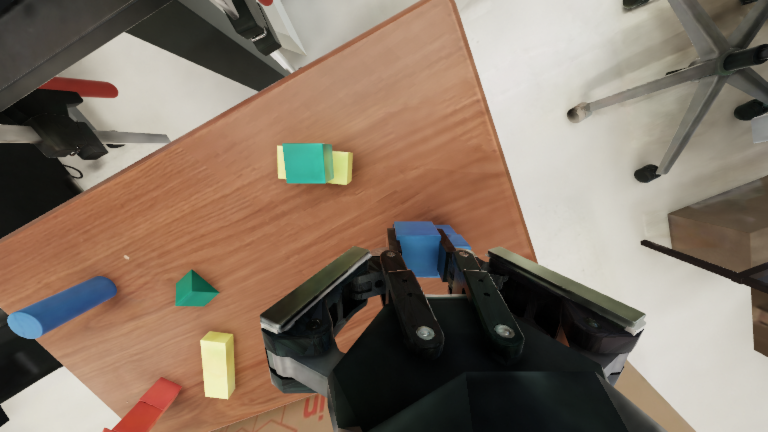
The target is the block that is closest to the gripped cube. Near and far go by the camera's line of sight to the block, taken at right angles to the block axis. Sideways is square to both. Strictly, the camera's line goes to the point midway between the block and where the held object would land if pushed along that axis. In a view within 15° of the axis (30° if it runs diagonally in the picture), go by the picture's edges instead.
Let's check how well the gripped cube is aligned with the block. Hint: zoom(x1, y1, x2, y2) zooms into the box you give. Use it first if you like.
zoom(310, 130, 530, 350)
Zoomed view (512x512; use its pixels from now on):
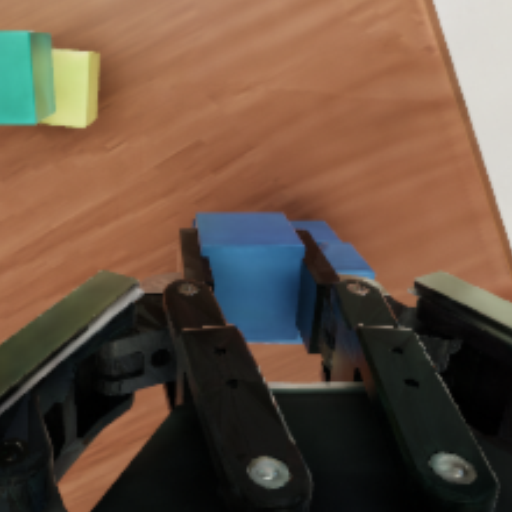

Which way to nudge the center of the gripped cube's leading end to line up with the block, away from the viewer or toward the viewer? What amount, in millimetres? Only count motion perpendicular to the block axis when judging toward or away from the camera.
away, 27.4 mm

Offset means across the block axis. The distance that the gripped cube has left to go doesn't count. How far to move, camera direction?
27.4 mm away from the camera.

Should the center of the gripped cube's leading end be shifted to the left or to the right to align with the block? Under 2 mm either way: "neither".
right
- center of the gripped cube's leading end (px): [237, 254]
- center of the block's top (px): [286, 308]
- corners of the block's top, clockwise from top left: [201, 268], [376, 271], [366, 346], [199, 343]
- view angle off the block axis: 30°
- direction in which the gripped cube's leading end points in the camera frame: [-0.03, -0.31, 0.95]
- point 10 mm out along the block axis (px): [291, 322]
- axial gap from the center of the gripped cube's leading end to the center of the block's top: 4.8 mm
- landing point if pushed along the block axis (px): [236, 249]
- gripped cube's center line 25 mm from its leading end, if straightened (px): [246, 286]
